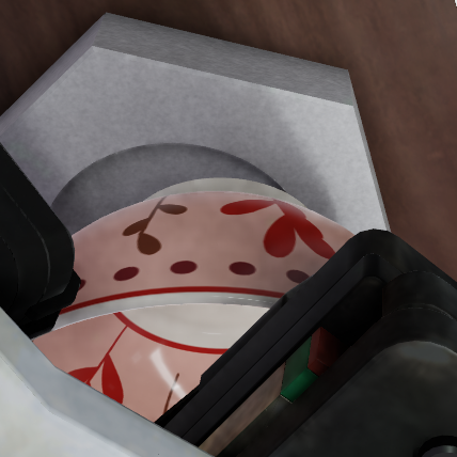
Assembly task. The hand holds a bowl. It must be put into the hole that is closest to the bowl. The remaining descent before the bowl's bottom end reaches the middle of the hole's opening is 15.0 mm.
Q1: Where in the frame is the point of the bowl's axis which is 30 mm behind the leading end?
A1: (217, 342)
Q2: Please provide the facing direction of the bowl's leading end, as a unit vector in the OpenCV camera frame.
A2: [-0.03, -0.64, 0.77]
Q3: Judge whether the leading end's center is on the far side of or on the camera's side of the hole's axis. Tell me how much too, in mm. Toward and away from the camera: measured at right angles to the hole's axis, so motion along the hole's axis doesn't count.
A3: Camera's side, 17.3 mm
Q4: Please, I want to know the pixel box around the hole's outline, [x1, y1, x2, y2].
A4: [41, 143, 309, 355]
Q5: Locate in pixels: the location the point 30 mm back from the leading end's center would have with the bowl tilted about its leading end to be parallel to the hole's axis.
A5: (217, 323)
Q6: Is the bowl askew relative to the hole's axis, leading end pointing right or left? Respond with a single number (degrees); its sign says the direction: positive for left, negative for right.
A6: 1
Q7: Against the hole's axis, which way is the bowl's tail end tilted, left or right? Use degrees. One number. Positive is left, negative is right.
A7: -1
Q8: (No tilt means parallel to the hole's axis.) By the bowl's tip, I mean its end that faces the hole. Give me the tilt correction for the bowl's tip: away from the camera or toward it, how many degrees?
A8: Away from the camera, 13°
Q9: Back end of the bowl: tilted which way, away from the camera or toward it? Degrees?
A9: Away from the camera, 13°
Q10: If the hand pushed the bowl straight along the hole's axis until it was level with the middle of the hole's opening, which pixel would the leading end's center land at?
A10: (226, 213)
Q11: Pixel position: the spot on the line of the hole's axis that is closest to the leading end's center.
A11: (171, 290)
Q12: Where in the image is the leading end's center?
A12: (223, 246)
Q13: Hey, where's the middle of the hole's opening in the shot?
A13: (176, 256)
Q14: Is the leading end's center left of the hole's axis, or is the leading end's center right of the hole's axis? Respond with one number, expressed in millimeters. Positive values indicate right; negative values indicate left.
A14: 13.0
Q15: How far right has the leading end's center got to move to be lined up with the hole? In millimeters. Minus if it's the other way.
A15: -13.0
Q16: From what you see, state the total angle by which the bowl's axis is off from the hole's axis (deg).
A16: 13°
